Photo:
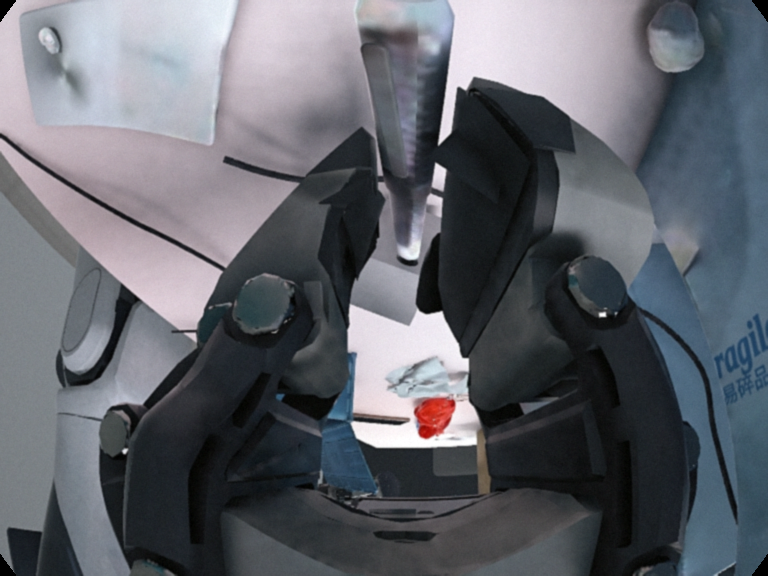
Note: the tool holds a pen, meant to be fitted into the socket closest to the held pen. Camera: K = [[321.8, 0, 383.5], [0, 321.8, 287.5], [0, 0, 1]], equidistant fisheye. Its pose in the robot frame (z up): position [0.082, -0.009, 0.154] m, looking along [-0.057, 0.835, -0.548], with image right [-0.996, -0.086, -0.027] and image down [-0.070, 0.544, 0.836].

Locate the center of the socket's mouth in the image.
x=407, y=259

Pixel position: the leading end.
x=408, y=257

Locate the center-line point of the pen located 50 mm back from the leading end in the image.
x=407, y=227

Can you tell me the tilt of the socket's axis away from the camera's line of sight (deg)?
40°

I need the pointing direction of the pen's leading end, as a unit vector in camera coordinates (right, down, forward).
[0.08, 0.12, 0.99]

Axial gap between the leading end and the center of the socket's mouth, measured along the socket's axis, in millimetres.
2.2 mm

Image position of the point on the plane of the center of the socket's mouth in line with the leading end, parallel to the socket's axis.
x=407, y=260

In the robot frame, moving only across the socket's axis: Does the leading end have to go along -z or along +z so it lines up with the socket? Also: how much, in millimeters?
-z, 0.1 mm

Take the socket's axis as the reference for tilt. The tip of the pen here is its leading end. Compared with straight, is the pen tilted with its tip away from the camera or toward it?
It's tilted with its tip away from the camera.

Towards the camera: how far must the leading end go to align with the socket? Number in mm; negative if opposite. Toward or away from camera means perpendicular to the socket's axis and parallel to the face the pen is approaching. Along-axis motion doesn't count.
-0.1

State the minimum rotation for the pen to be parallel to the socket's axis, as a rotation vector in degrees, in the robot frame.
[26, -2, -12]

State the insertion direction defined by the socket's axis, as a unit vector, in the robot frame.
[0.06, 1.00, 0.00]

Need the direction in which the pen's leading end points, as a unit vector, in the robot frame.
[-0.14, 0.89, -0.44]

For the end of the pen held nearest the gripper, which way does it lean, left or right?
left

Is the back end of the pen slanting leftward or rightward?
It slants leftward.

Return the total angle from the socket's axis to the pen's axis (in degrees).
29°
